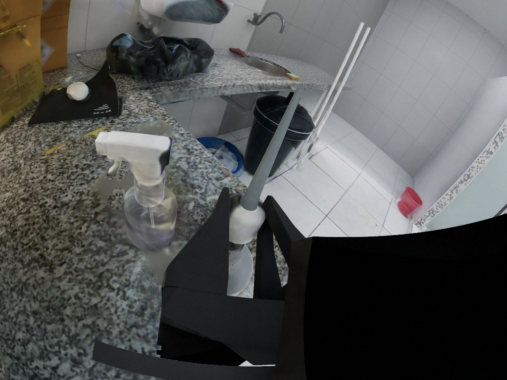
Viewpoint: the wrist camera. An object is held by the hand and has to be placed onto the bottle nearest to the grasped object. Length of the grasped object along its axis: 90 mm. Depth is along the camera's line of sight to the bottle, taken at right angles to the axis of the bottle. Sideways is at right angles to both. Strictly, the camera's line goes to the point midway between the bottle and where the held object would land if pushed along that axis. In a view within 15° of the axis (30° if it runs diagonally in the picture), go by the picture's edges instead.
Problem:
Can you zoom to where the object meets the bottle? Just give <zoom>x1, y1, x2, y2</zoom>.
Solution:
<zoom>150, 150, 320, 320</zoom>
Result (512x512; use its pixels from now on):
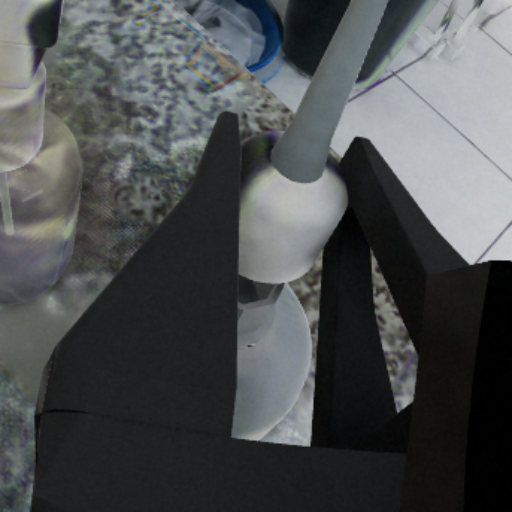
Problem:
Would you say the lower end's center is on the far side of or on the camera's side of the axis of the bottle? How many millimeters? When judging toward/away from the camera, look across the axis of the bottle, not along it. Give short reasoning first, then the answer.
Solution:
Lower end at (262, 234), bottle at (243, 268)
Gap along the axis ≈ 6.4 mm
Pushed straight on, it lands at (254, 249)
Its miss has a component of 21.6 px away from the camera
Scale that way ≈ 3.74 px/mm
Offset = 21.6 / 3.74 = 5.8 mm
=> far side, 5.8 mm
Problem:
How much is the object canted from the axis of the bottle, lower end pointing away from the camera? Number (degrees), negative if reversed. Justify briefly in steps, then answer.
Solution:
If it were straight, the object would be seen about 37° from end-on
It's seen about 41° from end-on
Its back end leans 41 - 37 = 4° away from the camera, so its lower end points towards the camera
=> -4
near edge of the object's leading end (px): (240, 275)
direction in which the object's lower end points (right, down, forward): [-0.34, 0.71, 0.62]
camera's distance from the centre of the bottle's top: 14.6 cm
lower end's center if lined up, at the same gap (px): (251, 253)
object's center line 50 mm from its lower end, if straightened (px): (352, 68)
